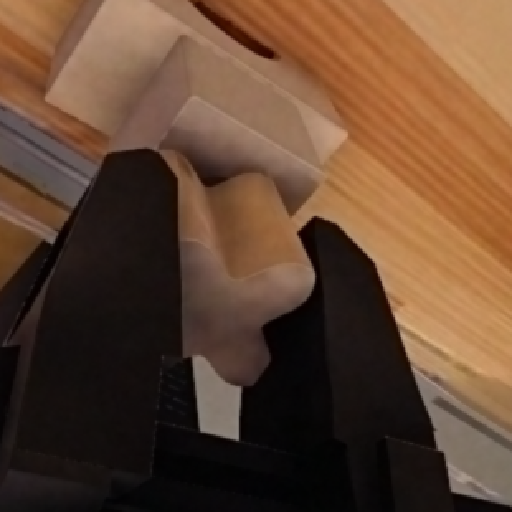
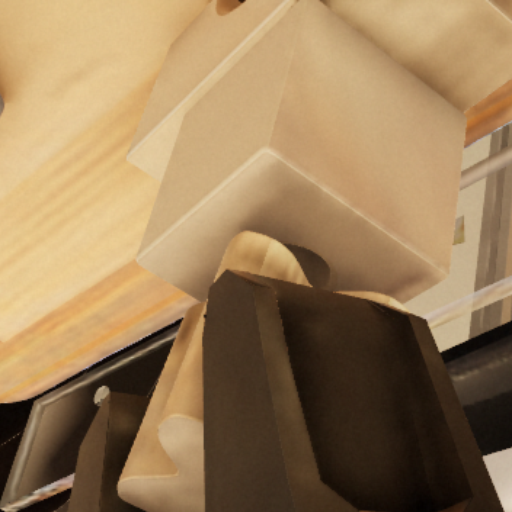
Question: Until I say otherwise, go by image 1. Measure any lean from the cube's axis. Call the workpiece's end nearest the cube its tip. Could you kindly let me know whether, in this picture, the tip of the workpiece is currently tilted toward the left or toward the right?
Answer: The tip is tilted toward the left.

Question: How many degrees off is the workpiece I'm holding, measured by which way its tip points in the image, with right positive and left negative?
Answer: -3°

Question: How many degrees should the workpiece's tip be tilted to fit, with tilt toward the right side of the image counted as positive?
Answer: 3°

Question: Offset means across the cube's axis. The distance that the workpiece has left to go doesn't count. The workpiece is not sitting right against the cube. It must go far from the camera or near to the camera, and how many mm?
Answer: Near to the camera, by 1.2 mm.

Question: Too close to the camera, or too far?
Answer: Too far.

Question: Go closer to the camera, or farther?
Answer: Closer.

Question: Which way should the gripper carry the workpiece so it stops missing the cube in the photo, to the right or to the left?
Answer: It should carry it to the right.

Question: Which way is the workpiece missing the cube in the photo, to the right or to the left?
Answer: It's missing it to the left.

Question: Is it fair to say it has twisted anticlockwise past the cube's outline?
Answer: Yes

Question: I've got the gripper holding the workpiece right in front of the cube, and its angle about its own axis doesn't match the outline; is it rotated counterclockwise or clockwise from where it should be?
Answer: It's rotated 14° counterclockwise from where it should be.

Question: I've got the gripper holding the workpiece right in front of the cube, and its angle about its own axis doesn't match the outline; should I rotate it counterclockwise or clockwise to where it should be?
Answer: Rotate it 14° clockwise.

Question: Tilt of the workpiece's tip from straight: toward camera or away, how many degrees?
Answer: Away, 3°

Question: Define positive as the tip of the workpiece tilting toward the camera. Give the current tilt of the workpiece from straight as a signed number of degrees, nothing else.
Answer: -3
